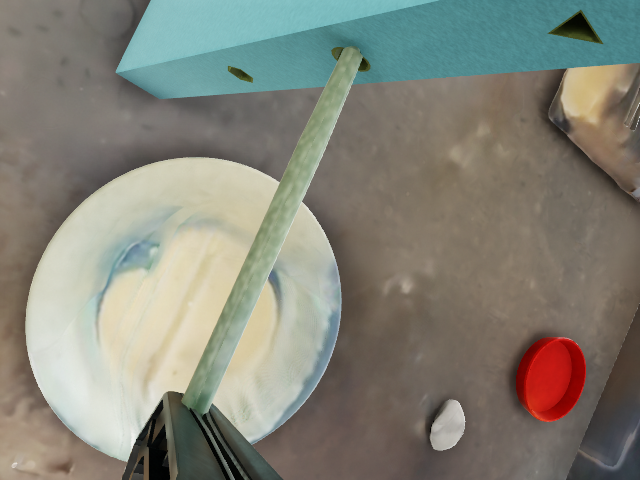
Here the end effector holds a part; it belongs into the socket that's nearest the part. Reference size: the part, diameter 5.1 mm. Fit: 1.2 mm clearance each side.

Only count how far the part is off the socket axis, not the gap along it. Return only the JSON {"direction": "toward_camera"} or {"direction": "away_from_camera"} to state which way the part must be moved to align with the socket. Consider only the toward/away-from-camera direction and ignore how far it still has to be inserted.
{"direction": "away_from_camera"}
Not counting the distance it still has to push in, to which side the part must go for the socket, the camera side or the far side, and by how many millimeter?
To the far side, 6.0 mm.
